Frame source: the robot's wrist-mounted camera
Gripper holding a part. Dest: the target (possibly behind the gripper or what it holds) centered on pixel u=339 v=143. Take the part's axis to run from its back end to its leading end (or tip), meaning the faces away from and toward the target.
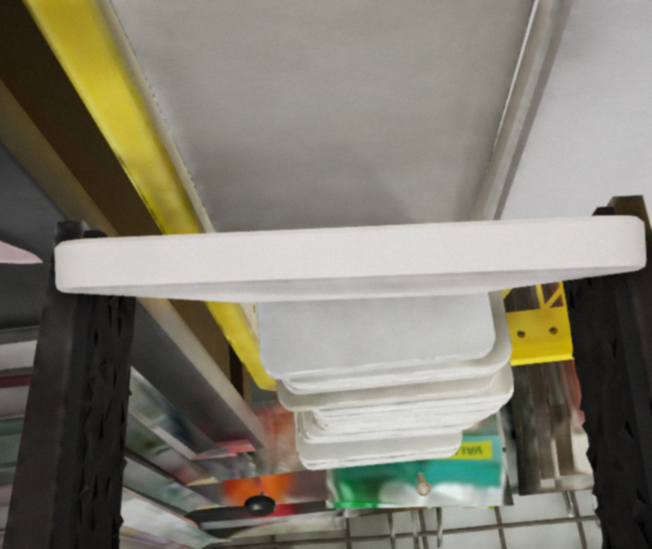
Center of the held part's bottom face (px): [347, 264]
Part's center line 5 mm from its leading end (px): [348, 287]
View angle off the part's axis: 86.7 degrees
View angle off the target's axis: 59.3 degrees
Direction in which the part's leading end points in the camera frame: [-0.03, -1.00, 0.05]
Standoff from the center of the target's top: 28.7 mm
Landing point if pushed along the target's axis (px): [334, 150]
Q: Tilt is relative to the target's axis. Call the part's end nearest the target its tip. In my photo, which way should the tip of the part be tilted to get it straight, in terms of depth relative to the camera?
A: Away from the camera
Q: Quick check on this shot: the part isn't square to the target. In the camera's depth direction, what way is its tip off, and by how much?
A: Toward the camera, 18.7°
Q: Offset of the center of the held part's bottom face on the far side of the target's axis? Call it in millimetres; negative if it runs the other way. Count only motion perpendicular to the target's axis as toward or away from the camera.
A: 3.1
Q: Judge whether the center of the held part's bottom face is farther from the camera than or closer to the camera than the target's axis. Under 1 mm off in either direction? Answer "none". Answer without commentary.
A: Farther
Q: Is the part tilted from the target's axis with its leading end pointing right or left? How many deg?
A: 4.3 degrees right
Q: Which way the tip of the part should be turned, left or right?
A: It should be turned to the left.
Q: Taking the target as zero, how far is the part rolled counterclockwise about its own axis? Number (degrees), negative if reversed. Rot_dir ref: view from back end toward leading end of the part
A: 0.5
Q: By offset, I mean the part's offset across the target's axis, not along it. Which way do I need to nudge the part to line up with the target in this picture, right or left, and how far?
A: Right, 1.3 mm
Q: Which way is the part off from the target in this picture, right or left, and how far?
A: Left, 1.3 mm
